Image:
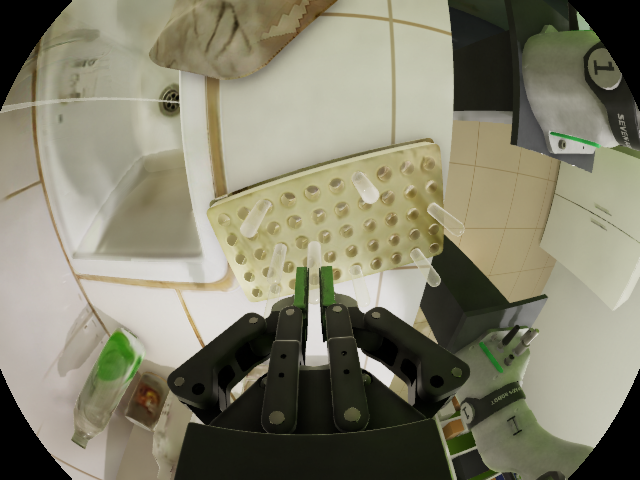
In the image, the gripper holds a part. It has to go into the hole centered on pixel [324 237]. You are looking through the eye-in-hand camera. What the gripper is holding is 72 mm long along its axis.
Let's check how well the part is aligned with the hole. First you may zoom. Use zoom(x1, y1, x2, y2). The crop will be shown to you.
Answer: zoom(250, 200, 350, 300)
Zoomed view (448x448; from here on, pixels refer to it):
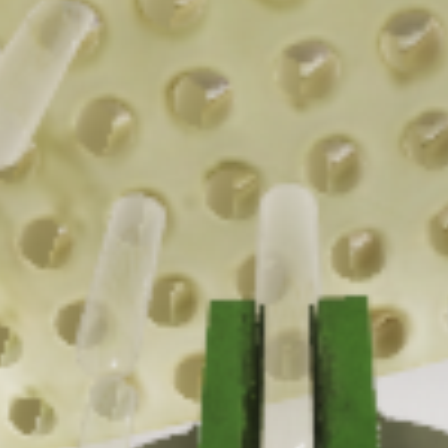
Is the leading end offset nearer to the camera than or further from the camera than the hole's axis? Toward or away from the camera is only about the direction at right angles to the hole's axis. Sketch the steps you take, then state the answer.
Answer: Leading end at (288, 209), hole at (334, 168)
Gap along the axis ≈ 11.4 mm
Pushed straight in, it lands at (288, 182)
Its miss has a component of 12.2 px further from the camera
Scale that way ≈ 4.44 px/mm
Offset = 12.2 / 4.44 = 2.7 mm
Answer: Further
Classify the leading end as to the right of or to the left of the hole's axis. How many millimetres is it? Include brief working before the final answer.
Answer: Leading end at (288, 209), hole at (334, 168)
Gap along the axis ≈ 11.4 mm
Pushed straight in, it lands at (288, 182)
Its miss has a component of 46.8 px to the left
Scale that way ≈ 4.96 px/mm
Offset = 46.8 / 4.96 = 9.4 mm
Answer: Left, 9.4 mm
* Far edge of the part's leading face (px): (290, 235)
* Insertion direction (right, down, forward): [-0.03, -0.45, 0.89]
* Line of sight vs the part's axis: 27°
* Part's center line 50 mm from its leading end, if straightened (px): (290, 365)
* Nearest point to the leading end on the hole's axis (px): (336, 194)
